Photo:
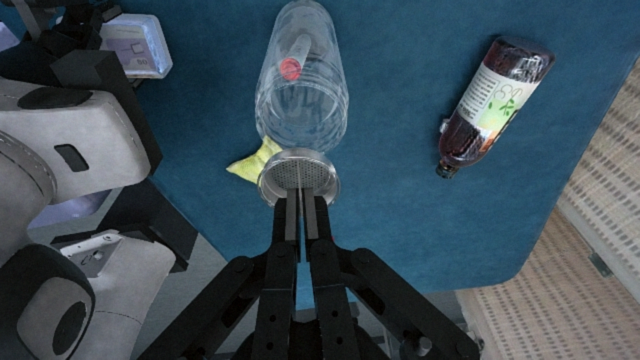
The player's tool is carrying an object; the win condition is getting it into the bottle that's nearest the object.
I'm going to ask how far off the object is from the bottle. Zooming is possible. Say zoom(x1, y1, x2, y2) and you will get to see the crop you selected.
zoom(200, 40, 400, 240)
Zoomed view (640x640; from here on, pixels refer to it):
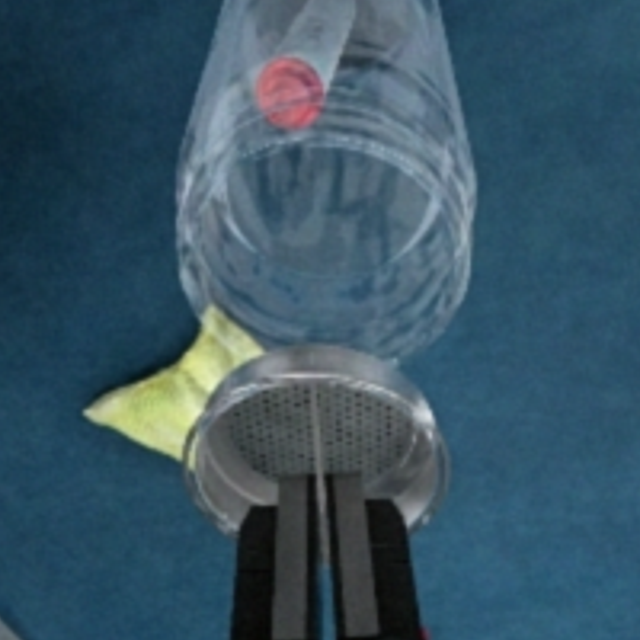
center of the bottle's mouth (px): [324, 272]
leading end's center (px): [319, 429]
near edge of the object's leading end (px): [322, 342]
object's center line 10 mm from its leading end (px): [317, 464]
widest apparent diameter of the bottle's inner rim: 265 px
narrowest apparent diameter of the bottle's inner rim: 224 px
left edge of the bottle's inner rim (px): [190, 265]
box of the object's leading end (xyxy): [209, 342, 427, 503]
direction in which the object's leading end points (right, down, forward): [-0.02, -0.69, 0.72]
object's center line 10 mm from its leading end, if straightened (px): [318, 464]
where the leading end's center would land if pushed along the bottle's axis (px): [321, 359]
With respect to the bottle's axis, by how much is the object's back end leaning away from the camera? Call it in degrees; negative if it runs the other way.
-1
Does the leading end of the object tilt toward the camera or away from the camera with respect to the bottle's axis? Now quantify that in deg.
away, 1°
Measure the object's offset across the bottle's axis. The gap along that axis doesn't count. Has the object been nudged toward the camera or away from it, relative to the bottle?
Away from it
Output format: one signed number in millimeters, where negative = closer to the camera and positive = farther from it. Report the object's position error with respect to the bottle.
22.5
